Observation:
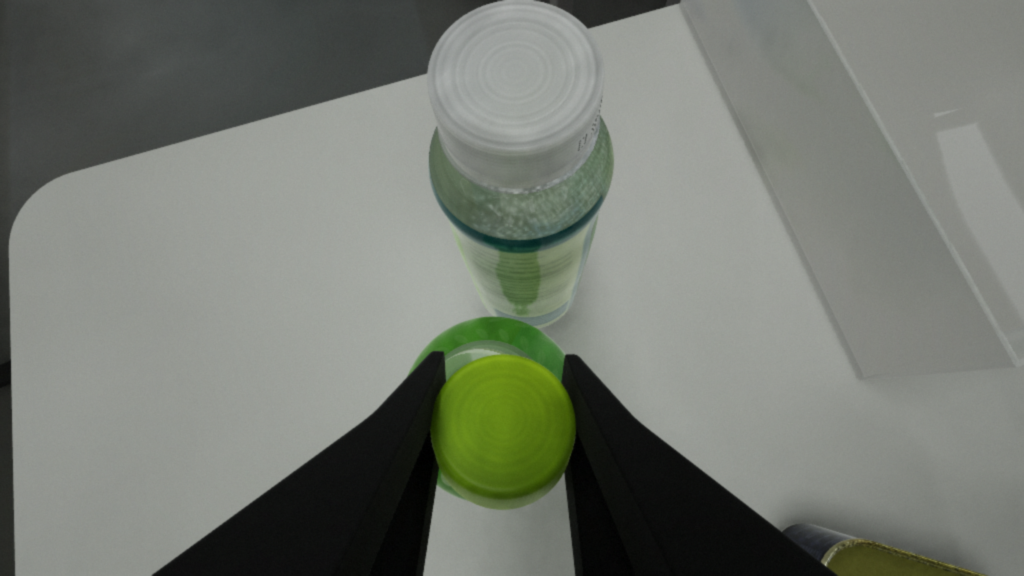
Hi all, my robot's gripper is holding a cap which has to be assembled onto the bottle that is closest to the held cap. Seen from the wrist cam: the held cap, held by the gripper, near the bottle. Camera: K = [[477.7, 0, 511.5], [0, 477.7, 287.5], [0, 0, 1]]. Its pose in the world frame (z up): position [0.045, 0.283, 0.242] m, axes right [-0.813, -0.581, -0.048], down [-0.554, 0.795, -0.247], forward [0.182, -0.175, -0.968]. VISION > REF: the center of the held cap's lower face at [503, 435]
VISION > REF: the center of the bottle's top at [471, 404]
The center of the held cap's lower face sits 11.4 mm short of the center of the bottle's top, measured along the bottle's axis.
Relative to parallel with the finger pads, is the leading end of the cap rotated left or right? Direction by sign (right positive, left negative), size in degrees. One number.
1
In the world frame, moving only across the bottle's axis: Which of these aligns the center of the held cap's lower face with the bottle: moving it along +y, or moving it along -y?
-y
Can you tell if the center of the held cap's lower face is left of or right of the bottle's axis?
right
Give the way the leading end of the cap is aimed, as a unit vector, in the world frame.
[-0.13, 0.30, -0.94]
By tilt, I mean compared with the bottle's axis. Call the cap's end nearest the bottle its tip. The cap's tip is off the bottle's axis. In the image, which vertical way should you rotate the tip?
Up
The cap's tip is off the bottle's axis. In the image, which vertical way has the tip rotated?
Down
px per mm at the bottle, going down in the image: 4.1
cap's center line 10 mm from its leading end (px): [503, 421]
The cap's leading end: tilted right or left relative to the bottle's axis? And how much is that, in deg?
4 degrees left
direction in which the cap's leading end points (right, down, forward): [-0.02, 0.55, 0.84]
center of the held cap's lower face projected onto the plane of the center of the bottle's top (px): [506, 433]
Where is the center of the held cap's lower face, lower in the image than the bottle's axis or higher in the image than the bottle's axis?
lower
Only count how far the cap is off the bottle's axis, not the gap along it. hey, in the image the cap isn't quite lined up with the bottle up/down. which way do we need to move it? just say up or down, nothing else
up
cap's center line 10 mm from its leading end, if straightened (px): [499, 438]
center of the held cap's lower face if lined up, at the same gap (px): [465, 403]
